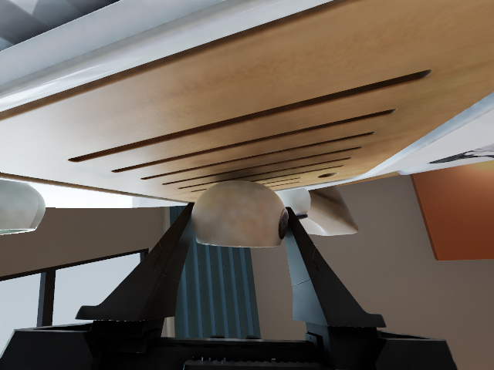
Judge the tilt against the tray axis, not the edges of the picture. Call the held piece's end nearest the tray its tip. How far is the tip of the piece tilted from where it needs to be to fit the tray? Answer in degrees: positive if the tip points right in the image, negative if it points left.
+9°
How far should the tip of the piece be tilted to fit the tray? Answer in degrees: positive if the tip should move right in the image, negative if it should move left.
-9°
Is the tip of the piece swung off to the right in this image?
Yes.
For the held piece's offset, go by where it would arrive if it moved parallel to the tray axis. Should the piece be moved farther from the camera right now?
No
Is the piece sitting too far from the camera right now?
Yes
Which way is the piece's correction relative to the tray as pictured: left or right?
Right
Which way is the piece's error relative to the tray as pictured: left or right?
Left
